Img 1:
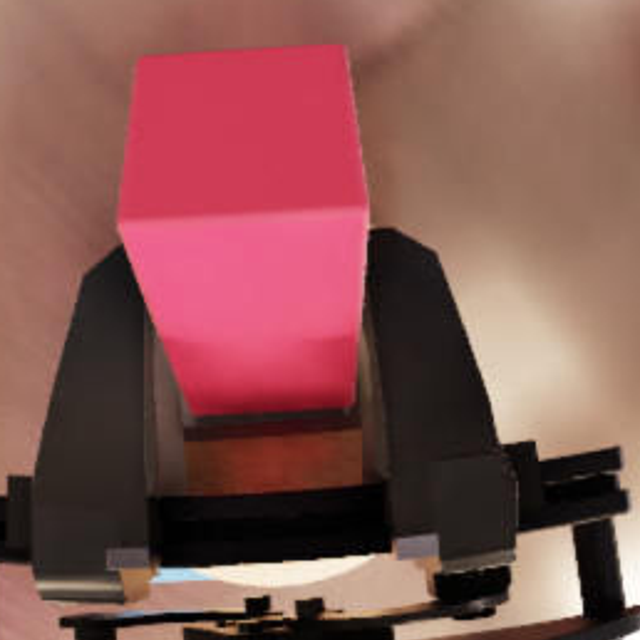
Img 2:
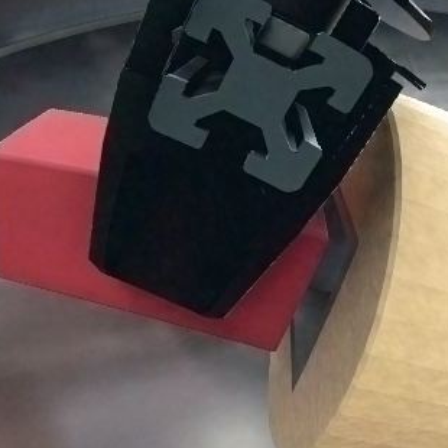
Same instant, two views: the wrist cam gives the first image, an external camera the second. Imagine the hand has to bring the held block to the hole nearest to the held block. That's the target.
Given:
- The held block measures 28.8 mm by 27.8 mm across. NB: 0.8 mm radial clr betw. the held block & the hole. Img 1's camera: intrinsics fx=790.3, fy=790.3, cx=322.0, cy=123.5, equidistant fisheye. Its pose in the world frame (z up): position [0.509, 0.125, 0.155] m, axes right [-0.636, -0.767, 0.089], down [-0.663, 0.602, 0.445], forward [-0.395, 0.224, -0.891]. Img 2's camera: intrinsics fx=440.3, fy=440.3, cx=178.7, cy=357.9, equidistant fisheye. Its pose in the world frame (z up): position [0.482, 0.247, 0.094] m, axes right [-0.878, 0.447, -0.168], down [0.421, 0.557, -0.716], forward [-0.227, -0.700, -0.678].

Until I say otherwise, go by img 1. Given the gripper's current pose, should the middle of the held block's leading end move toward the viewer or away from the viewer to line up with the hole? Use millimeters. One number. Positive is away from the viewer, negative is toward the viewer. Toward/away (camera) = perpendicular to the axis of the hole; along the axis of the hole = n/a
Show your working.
Img 1: leading end at (268, 344), hole at (259, 352)
Img 2: leading end at (300, 259), hole at (314, 269)
Let g be the gap along the axis, d the offset away from img 1's camera, and s the offset to the right in img 1
s ≈ 2.0 mm
In img 1 it looks 1.0 mm out along the axis: 0.51 g + 0.86 d - 0.01 s = 1.0
In img 2 it looks 3.2 mm out along the axis: 0.97 g + 0.1 d + 0.21 s = 3.2
Solving: g = 2.9 mm, d = -0.5 mm
=> 0.5
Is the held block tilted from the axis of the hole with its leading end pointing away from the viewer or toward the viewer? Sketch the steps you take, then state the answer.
If it were straight, the held block would be seen about 31° from end-on
It's seen about 26° from end-on
Its rear end leans 31 - 26 = 5° toward the viewer, so its leading end points away from the viewer
=> away
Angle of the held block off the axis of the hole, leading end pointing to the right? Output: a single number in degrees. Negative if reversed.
-1
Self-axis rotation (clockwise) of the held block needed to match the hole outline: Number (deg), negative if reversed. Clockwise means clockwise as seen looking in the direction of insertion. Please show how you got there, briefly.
Across its leading end, its midline runs from (191, 348) to (347, 339)
Matched to the hole, that would run from (191, 349) to (347, 338)
So it's rolled about 1° clockwise
=> -1
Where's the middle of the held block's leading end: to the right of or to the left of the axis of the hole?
right
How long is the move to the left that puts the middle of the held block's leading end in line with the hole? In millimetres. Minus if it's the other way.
2.0
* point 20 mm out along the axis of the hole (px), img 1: (248, 291)
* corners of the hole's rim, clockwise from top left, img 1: (180, 294), (332, 281), (349, 414), (179, 427)
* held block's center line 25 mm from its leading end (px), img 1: (259, 275)
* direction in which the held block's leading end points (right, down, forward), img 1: [0.00, 0.67, 0.75]
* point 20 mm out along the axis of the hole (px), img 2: (216, 248)
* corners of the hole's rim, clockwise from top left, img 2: (326, 175), (349, 247), (296, 374), (291, 284)
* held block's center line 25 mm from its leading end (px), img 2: (180, 224)
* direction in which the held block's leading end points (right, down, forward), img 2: [0.96, 0.27, 0.02]
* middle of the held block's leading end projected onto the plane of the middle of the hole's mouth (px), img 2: (314, 263)
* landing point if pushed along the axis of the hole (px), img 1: (270, 352)
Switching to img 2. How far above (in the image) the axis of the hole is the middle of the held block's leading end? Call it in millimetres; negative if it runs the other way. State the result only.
1.3
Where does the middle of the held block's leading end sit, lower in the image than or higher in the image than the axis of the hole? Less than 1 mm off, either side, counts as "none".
higher
